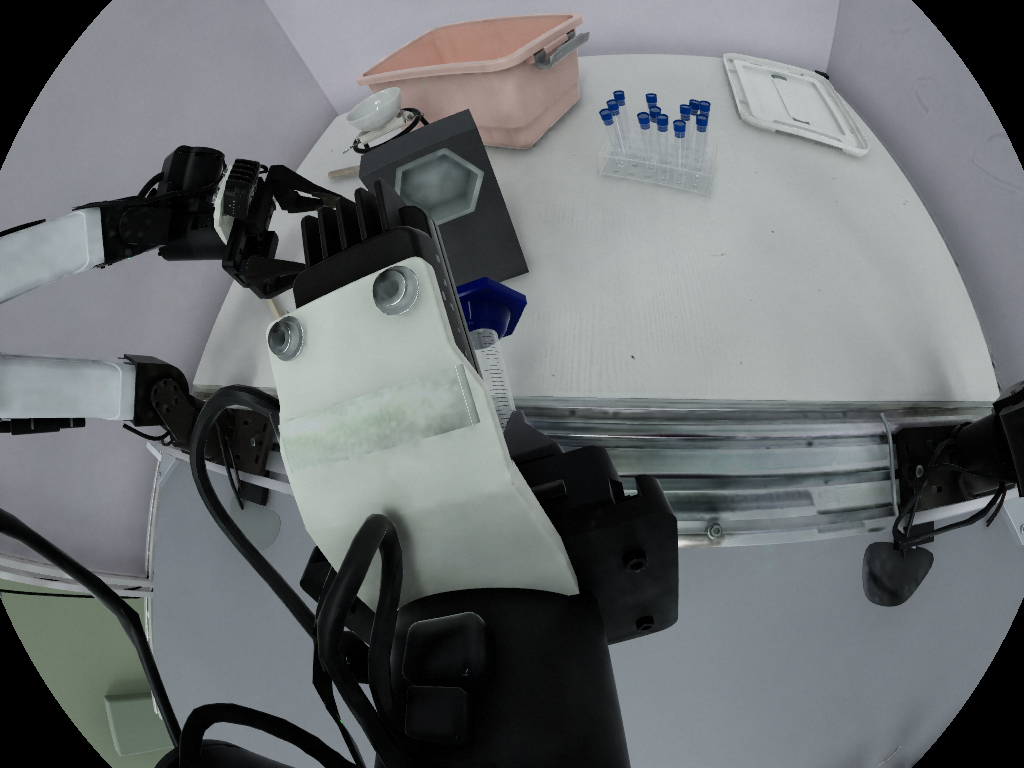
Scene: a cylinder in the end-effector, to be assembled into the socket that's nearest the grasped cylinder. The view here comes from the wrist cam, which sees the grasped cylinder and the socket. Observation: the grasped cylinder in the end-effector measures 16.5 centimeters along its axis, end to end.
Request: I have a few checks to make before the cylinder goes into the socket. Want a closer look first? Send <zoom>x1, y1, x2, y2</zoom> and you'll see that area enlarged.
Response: <zoom>230, 120, 660, 550</zoom>
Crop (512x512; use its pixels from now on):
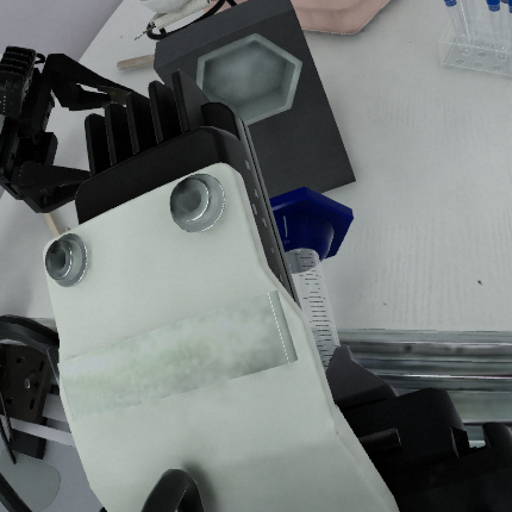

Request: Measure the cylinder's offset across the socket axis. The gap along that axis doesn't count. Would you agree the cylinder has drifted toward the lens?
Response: No

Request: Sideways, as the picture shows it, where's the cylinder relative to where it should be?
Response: Too far right

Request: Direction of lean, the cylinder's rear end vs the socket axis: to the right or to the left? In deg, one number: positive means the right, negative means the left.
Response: -1
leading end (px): [290, 229]
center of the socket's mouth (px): [247, 83]
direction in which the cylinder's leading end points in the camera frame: [-0.22, -0.89, 0.40]
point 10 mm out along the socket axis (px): [248, 92]
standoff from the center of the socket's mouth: 118.3 mm
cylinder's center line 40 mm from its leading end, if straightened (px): [308, 305]
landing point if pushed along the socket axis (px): [258, 85]
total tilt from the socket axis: 2°
